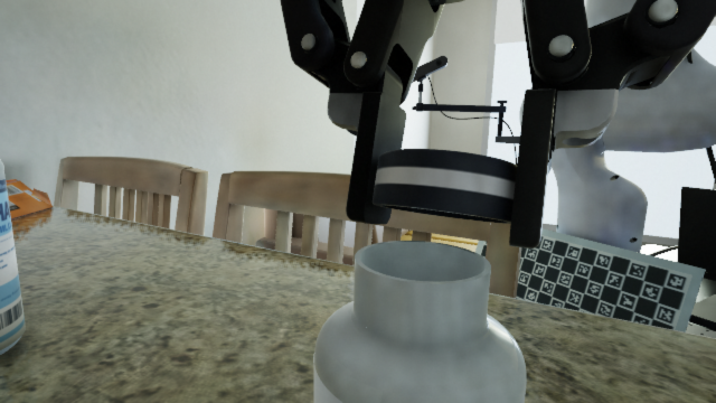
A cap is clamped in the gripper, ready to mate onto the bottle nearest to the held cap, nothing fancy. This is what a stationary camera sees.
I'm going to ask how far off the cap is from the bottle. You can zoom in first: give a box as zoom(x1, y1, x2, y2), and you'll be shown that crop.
zoom(280, 40, 570, 330)
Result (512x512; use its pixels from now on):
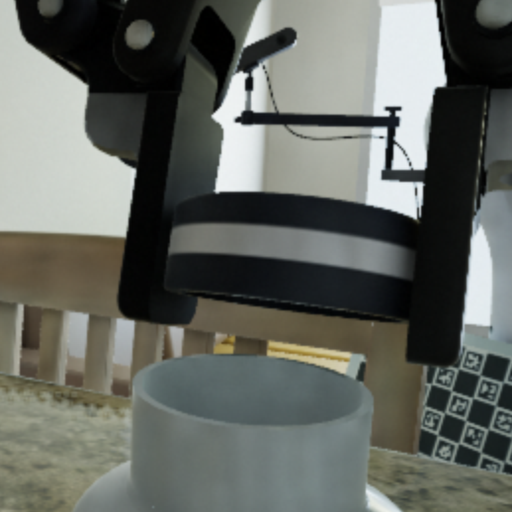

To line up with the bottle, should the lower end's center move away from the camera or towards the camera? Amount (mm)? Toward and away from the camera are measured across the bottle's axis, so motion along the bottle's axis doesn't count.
Towards, 19.2 mm

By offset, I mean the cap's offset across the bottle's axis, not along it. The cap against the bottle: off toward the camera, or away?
away

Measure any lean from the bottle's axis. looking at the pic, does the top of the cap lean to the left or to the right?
right

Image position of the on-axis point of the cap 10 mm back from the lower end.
(294, 245)

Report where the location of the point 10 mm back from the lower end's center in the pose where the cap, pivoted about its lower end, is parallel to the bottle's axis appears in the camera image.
(290, 244)

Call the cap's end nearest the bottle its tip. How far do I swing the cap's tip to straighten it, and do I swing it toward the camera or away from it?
13.1°, away from the camera

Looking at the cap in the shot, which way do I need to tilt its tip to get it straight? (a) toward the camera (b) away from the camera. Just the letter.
b

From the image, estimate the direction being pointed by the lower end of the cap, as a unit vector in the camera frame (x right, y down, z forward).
[-0.14, 0.99, -0.04]

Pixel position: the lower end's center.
(286, 307)

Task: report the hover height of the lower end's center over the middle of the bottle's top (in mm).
7.2 mm

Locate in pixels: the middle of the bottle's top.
(249, 385)

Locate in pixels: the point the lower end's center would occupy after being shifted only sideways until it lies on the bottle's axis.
(252, 332)

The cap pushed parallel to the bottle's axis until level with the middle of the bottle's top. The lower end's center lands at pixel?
(284, 351)
